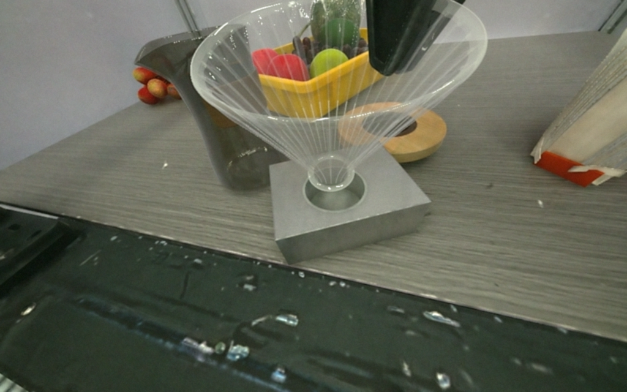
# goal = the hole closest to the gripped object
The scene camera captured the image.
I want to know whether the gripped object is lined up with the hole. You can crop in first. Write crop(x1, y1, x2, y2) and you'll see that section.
crop(180, 0, 510, 330)
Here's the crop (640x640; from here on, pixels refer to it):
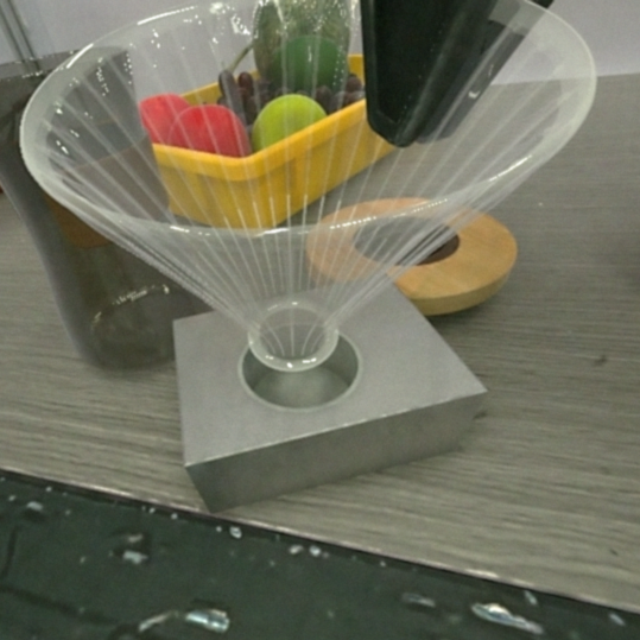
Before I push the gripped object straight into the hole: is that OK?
No. Swing the gripped object's back end 11° to the far side, pivoting on its bottom. Shift the gripped object 2 mm right and 3 mm to the near side. Then push it straight in.
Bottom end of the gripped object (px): [292, 334]
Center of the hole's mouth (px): [298, 362]
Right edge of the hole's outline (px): [357, 358]
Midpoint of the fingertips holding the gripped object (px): [384, 120]
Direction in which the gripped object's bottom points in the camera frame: [0.10, 0.51, 0.86]
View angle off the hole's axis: 44°
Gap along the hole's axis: 12 mm
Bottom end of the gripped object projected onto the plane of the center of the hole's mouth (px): [293, 357]
